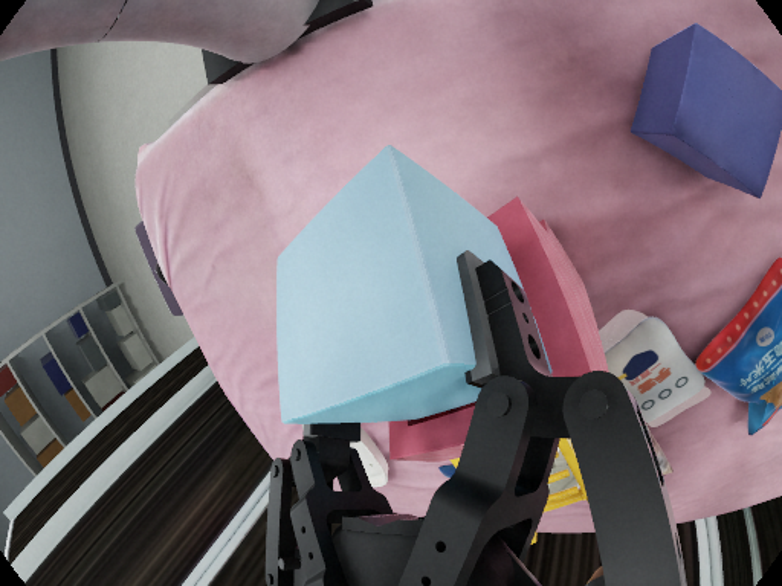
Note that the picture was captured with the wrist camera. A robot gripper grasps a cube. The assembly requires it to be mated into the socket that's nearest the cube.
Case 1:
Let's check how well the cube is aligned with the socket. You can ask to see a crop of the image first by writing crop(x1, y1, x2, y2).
crop(230, 110, 680, 560)
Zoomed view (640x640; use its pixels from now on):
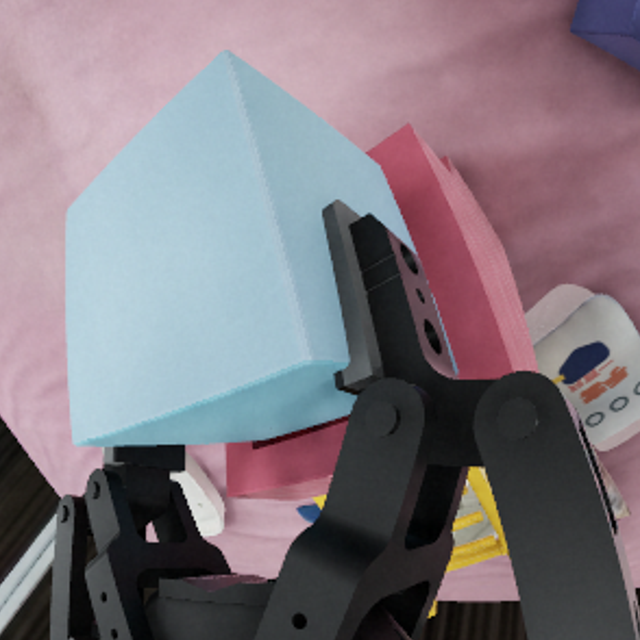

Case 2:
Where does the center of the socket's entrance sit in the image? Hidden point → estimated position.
(323,320)

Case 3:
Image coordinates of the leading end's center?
(323,308)

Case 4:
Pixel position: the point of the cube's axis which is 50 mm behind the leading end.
(207,276)

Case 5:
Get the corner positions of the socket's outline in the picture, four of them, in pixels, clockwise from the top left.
(241,279), (387,185), (450,382), (252,450)

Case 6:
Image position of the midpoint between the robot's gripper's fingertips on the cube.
(232,299)

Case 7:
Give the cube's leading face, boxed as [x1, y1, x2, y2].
[228, 165, 460, 440]

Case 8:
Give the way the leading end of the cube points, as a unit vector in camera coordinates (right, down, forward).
[0.70, 0.23, 0.67]

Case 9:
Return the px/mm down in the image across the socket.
3.0

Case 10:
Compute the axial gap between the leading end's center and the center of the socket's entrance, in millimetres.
7.4 mm

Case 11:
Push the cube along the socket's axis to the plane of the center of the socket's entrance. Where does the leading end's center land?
(336,315)

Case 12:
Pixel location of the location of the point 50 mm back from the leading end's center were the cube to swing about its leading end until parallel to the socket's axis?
(202,244)

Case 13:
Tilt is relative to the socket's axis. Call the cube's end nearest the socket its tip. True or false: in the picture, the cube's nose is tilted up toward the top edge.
True

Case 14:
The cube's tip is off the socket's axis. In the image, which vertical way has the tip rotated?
Up

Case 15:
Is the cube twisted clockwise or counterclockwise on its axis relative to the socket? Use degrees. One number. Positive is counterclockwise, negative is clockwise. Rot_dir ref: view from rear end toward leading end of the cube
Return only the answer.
-1

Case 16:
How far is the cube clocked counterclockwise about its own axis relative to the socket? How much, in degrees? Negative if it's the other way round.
-1

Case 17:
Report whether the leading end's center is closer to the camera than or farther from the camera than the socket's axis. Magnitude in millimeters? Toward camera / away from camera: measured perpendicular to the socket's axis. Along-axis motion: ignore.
Closer, 4.4 mm

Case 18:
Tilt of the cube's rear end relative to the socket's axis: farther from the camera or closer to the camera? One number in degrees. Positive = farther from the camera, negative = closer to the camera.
-8

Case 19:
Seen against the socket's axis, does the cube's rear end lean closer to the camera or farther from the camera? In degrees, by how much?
Closer, 8 degrees
